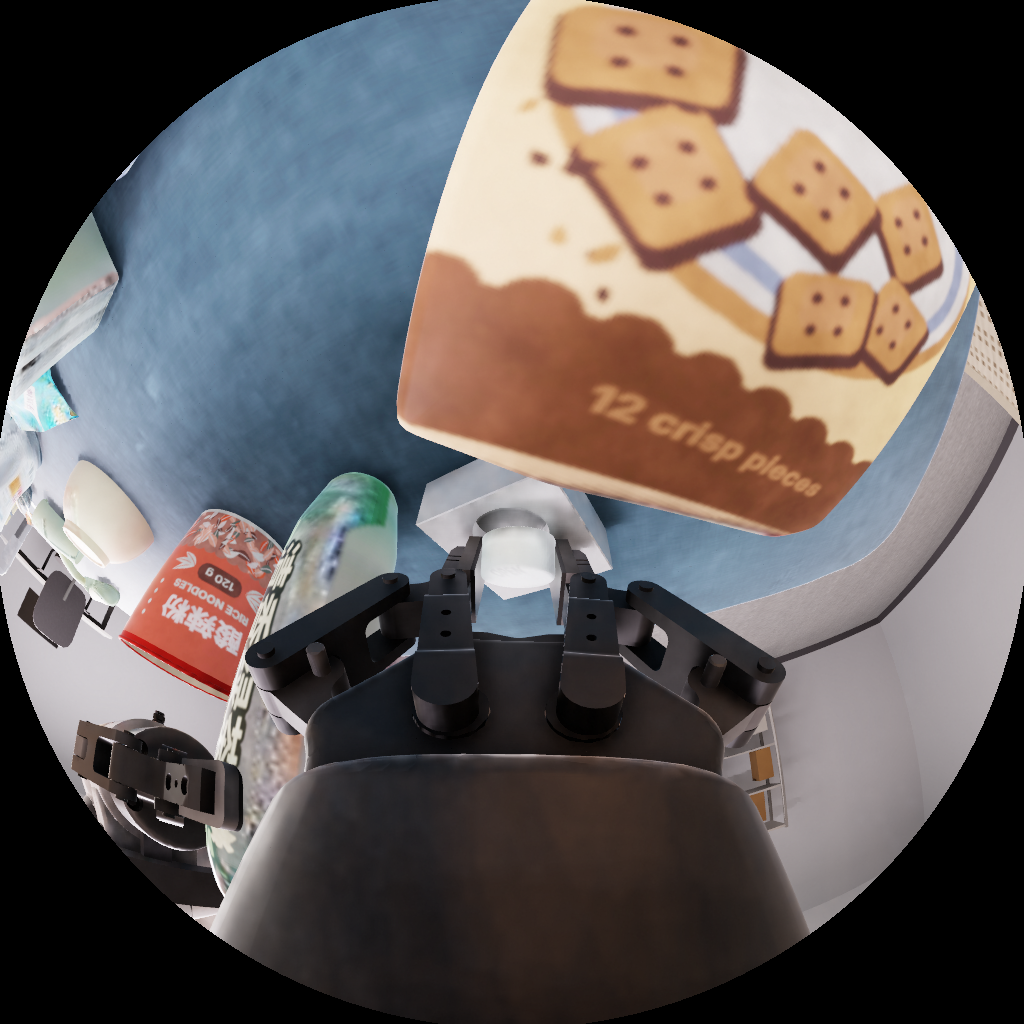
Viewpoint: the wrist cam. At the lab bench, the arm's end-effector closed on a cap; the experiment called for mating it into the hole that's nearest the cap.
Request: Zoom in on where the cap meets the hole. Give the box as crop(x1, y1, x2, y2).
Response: crop(450, 470, 600, 620)
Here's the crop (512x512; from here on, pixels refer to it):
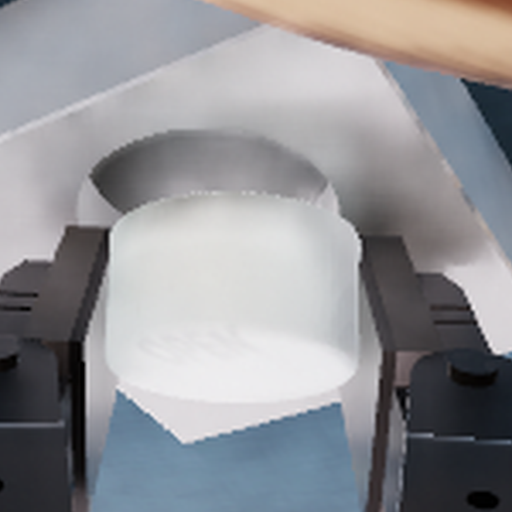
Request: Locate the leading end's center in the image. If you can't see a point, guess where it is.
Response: x=235, y=243
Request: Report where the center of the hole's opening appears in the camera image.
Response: x=207, y=218
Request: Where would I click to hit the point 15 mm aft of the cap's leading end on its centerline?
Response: x=231, y=360
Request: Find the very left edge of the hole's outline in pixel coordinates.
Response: x=77, y=215
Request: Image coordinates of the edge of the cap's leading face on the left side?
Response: x=110, y=239
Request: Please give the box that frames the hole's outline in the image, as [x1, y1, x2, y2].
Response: [77, 128, 338, 295]
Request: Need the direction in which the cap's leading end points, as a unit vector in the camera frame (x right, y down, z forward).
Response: [0.03, -0.89, 0.45]
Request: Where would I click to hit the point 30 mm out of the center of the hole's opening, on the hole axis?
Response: x=201, y=423
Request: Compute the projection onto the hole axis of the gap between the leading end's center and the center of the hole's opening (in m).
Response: 0.0063 m
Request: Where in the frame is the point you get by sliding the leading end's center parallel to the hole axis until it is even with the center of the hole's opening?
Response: x=235, y=204
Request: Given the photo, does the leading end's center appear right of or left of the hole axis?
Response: Right
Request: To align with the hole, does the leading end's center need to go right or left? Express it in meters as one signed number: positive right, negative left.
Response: -0.0035
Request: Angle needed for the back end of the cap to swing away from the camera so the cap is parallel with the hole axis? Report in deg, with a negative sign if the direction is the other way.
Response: -16
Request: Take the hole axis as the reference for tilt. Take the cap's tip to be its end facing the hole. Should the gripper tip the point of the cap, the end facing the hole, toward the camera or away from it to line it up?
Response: Away from it
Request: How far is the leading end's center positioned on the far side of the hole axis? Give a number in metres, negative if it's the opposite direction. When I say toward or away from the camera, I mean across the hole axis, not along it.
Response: -0.0030
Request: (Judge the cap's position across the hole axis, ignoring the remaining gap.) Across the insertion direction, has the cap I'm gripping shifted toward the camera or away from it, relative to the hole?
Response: It has shifted toward the camera.
